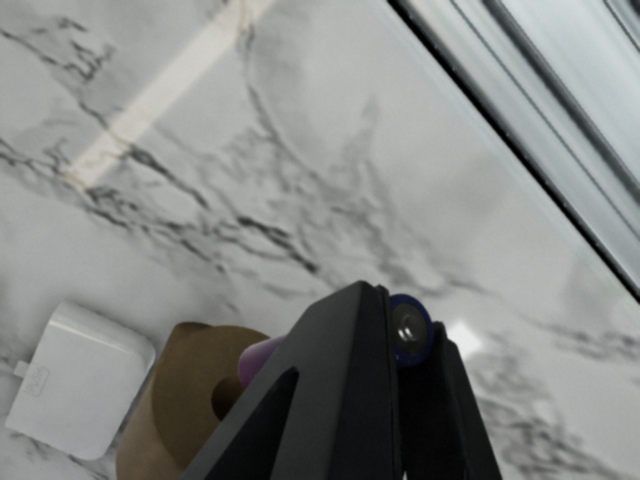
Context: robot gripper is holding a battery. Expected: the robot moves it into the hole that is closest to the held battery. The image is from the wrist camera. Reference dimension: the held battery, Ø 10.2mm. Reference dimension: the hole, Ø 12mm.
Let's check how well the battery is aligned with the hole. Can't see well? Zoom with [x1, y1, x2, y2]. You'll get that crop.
[160, 300, 330, 470]
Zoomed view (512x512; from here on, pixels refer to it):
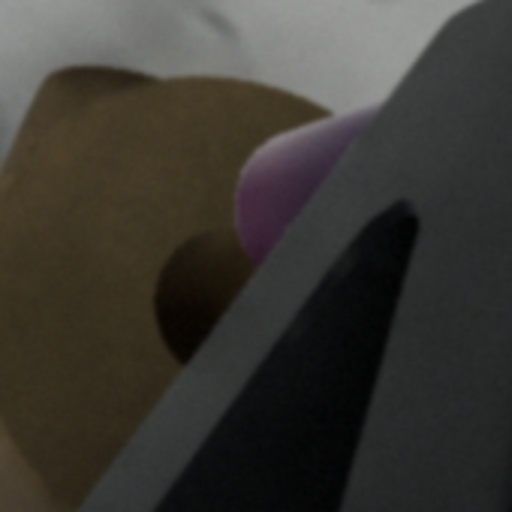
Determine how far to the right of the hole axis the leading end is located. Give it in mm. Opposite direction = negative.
-2
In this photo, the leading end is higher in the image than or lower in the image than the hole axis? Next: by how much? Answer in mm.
1 mm lower
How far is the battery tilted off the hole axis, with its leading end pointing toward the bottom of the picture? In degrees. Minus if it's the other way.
-13
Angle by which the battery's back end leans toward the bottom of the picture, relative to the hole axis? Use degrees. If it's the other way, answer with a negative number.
13
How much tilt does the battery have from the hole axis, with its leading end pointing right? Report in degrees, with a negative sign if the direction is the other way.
-11
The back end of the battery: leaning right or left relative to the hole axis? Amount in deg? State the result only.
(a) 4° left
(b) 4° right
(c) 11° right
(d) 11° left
c
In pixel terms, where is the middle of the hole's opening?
(234, 307)
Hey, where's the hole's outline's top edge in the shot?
(241, 230)
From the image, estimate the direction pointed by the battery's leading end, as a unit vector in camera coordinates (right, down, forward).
[-0.56, 0.30, 0.77]
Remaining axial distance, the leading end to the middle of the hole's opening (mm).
19 mm
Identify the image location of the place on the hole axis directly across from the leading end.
(325, 200)
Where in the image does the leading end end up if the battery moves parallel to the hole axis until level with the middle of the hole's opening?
(211, 318)
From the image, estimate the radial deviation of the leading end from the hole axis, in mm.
2
